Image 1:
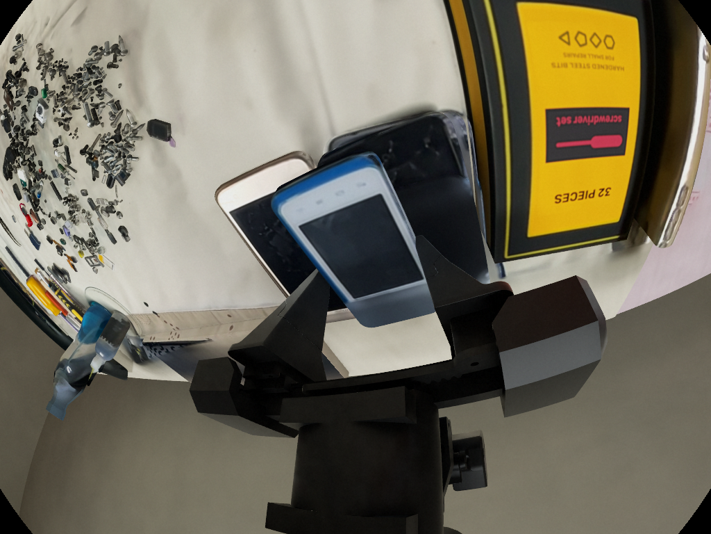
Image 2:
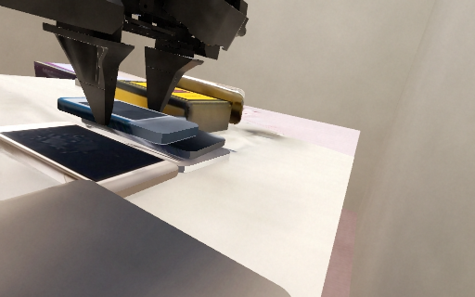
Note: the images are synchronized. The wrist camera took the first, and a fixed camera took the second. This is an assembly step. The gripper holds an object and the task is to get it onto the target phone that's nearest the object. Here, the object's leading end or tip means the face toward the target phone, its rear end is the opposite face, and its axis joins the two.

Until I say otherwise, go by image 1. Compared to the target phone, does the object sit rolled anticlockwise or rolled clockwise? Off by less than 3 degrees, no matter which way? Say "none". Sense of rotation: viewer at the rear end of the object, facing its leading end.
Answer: none
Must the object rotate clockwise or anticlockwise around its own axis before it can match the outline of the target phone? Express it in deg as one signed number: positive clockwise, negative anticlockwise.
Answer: 1
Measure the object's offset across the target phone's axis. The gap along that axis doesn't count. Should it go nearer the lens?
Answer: Yes
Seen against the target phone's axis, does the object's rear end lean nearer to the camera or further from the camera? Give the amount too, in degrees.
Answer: 0 degrees
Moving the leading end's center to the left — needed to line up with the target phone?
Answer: no
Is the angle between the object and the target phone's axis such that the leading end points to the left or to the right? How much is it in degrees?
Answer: 0 degrees
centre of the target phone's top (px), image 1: (420, 238)
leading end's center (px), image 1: (368, 252)
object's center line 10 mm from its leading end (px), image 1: (367, 263)
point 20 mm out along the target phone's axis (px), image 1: (424, 260)
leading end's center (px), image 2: (128, 122)
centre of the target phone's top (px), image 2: (155, 126)
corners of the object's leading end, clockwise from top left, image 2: (52, 108), (106, 105), (200, 135), (161, 146)
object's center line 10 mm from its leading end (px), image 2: (129, 112)
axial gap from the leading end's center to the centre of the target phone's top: 6 mm
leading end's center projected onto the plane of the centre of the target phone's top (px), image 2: (128, 128)
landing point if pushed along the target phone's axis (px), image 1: (368, 245)
